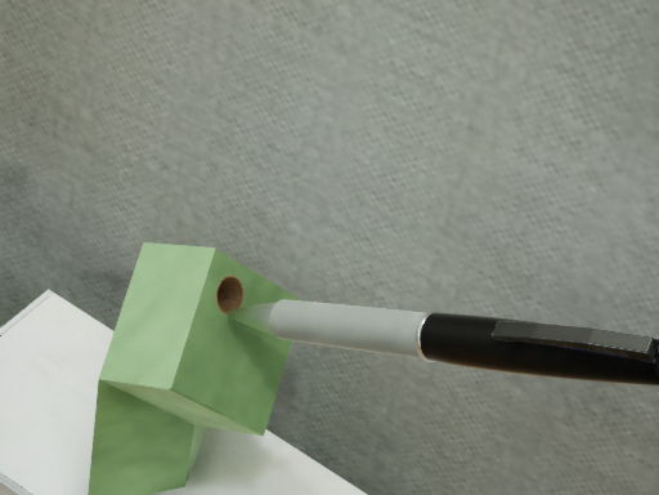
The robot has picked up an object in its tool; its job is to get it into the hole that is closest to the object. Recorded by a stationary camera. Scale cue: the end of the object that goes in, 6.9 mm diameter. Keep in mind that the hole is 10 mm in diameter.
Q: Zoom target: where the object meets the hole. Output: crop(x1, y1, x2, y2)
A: crop(170, 250, 310, 390)
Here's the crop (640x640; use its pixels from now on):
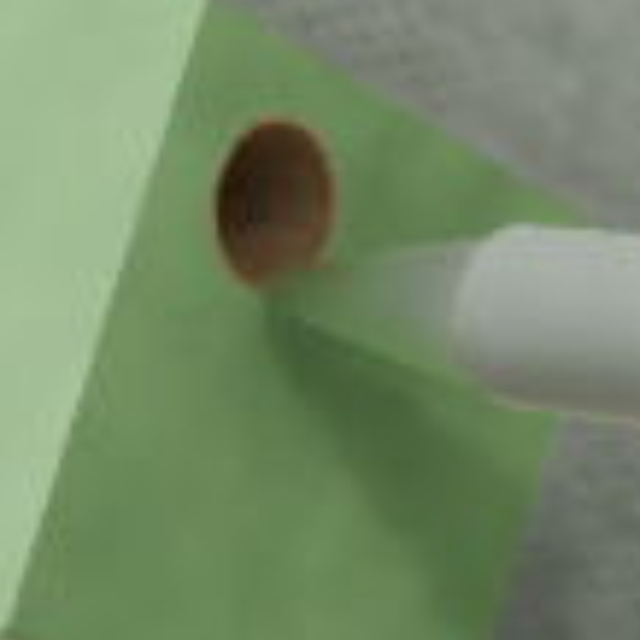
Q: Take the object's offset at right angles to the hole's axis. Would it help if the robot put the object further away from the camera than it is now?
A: Yes
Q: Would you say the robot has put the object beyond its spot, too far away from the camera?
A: No
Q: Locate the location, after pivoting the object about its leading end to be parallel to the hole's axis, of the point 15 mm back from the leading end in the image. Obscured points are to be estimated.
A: [464, 308]
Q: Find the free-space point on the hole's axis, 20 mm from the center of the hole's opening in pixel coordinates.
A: [528, 230]
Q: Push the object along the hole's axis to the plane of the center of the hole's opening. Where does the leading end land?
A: [241, 284]
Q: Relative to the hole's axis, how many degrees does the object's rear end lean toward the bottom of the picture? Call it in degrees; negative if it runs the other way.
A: 0.3
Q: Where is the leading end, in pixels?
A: [273, 288]
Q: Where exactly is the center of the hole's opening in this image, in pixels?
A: [273, 205]
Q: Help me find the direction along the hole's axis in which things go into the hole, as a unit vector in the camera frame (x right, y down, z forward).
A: [-0.77, -0.05, 0.64]
